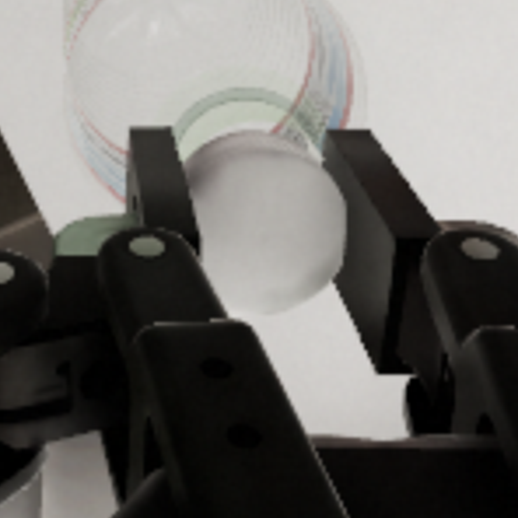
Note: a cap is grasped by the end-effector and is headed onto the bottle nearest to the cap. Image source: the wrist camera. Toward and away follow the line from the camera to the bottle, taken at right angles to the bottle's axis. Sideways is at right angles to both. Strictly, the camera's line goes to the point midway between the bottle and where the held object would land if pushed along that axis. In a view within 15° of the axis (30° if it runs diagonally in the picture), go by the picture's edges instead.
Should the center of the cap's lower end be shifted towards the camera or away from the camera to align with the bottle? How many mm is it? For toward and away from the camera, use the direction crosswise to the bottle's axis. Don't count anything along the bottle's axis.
1.7 mm towards

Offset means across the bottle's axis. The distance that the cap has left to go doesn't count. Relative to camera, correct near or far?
Near

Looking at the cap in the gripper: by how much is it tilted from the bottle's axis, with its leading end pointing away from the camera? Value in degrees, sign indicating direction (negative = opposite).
4
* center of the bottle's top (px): [243, 166]
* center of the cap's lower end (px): [248, 212]
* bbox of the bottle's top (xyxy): [162, 89, 325, 240]
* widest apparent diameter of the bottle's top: 163 px
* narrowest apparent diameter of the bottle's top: 147 px
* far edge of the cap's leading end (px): [281, 285]
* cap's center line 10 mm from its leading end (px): [261, 233]
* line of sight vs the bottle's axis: 23 deg
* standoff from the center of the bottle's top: 14.0 mm
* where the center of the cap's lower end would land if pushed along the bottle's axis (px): [235, 180]
